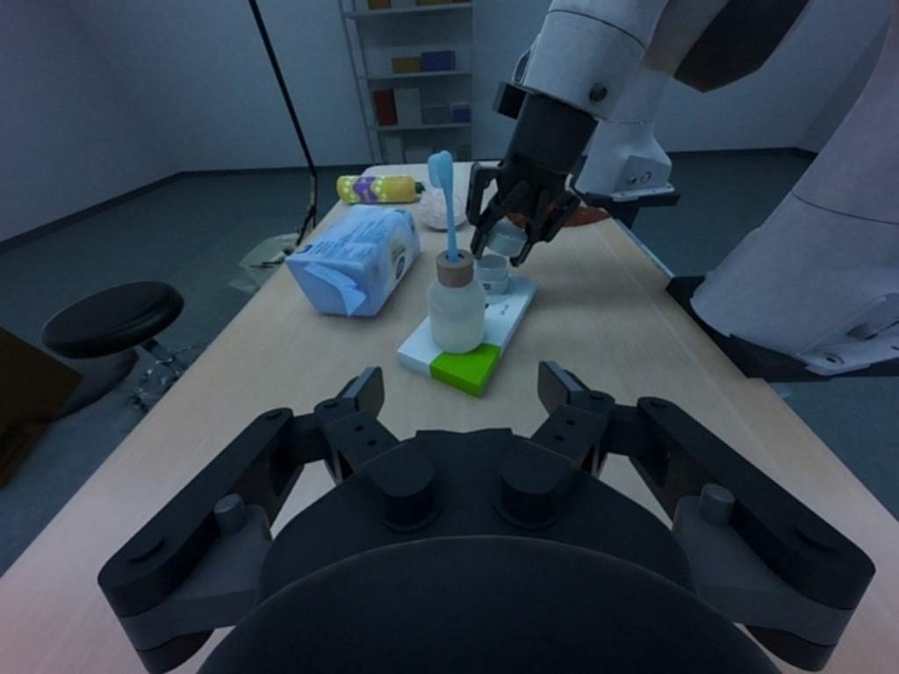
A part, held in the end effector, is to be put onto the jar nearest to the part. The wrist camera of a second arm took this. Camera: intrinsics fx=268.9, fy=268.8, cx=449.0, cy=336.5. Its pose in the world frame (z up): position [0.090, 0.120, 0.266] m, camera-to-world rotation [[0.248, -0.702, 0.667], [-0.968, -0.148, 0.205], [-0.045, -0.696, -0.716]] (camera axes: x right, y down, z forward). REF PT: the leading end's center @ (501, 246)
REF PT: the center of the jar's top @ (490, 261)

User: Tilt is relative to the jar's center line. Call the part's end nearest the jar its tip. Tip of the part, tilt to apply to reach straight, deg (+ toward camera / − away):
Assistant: -4°
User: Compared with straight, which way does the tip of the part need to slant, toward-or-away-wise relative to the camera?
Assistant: Away from the camera
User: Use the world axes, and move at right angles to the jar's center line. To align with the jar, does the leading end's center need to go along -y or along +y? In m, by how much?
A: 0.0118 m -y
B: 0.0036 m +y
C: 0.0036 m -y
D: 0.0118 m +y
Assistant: D
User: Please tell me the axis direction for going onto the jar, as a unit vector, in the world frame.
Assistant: [0.00, 0.00, -1.00]
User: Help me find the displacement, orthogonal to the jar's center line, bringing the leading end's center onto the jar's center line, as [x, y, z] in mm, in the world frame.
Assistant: [-2.4, 11.8, 0.0]
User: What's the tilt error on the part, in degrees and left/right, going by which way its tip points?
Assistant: 18° left
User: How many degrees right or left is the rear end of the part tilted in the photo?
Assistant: 18° right.
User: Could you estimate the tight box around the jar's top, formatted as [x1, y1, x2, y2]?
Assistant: [475, 253, 506, 269]
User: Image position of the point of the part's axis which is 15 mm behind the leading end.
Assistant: (505, 235)
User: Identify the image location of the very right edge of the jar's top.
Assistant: (507, 262)
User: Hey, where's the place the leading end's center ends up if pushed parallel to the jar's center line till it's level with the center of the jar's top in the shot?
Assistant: (499, 261)
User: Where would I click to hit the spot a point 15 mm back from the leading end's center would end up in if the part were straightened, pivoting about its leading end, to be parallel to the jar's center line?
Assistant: (502, 235)
